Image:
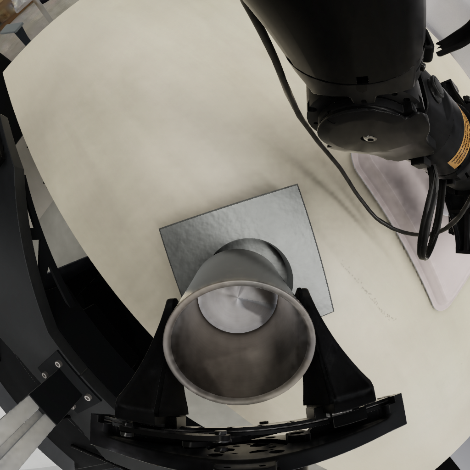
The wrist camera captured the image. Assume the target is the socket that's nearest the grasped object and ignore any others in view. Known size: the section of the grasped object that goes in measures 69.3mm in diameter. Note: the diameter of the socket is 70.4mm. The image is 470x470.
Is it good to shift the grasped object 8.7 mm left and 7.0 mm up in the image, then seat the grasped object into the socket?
Not yet. That move goes the wrong way. Swing the grasped object's back end 5° up in the image, pivoting on its leading end. Shift the grasped object 8.7 mm right and 7.0 mm up in the image. Then slide it straight in.
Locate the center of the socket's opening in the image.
(248, 283)
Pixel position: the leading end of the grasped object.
(237, 294)
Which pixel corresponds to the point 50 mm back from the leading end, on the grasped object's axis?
(238, 324)
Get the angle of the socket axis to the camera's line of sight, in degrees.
13°
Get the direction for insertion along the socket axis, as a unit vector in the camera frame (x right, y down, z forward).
[-0.01, -0.01, 1.00]
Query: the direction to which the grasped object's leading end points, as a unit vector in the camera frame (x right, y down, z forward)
[0.00, -0.10, 1.00]
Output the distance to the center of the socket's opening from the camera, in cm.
18.4 cm
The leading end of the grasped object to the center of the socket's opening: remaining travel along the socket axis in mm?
Can't tell exactly when looking along the axis: probably 0 to 9 mm. A look from the side would settle it.
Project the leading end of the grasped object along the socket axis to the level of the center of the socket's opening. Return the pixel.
(237, 292)
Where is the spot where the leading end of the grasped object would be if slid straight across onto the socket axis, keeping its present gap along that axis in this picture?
(249, 284)
